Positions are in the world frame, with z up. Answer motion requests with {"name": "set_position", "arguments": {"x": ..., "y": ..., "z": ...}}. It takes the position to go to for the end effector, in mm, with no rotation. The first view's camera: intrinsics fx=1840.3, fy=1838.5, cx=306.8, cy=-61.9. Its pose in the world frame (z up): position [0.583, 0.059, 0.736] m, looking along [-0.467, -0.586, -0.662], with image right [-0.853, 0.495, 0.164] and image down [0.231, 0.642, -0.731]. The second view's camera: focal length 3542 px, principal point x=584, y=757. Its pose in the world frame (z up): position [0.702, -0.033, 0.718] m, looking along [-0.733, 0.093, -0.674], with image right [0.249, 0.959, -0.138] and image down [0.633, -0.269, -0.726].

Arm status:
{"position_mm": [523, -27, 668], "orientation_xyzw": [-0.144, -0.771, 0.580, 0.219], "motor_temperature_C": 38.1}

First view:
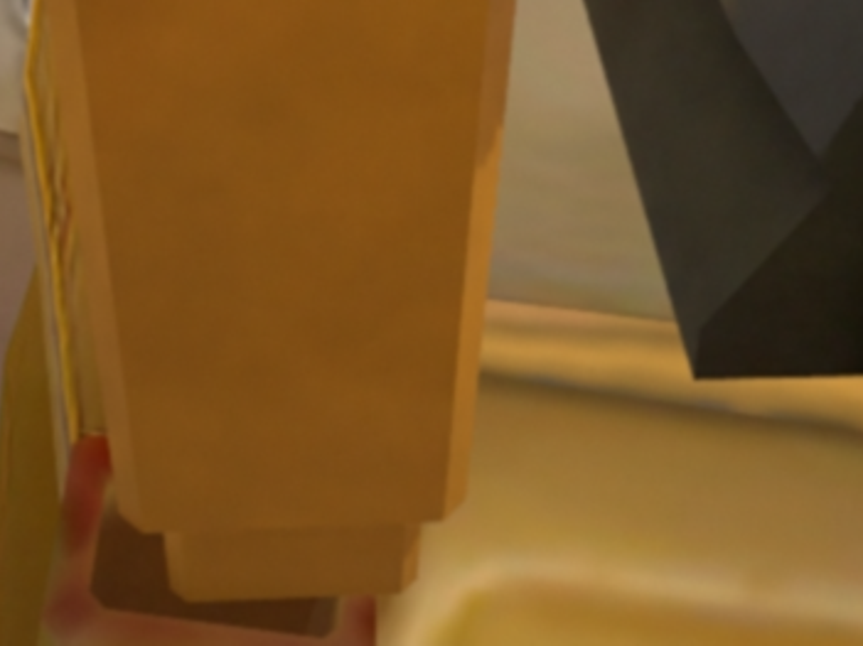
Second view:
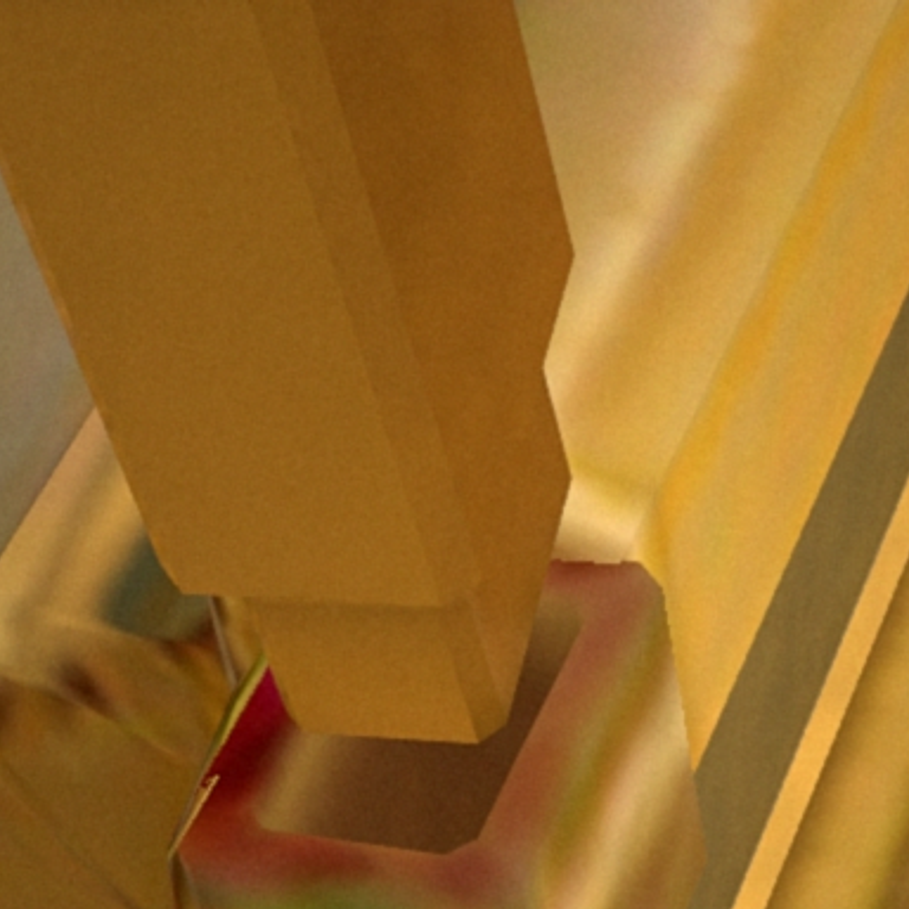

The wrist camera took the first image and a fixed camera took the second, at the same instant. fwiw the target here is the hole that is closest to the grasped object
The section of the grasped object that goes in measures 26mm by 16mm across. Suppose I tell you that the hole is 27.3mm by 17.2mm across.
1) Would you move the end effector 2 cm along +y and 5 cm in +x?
{"name": "set_position", "arguments": {"x": 573, "y": -7, "z": 668}}

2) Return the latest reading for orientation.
[-0.144, -0.771, 0.580, 0.219]

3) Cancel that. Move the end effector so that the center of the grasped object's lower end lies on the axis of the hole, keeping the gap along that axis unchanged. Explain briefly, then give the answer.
Now at [523, -27, 668]
Move by [6, -3, 0]
x: 523 + 6 = 529
y: -27 - 3 = -30
z: 668 + 0 = 668
Final answer: {"name": "set_position", "arguments": {"x": 529, "y": -30, "z": 668}}
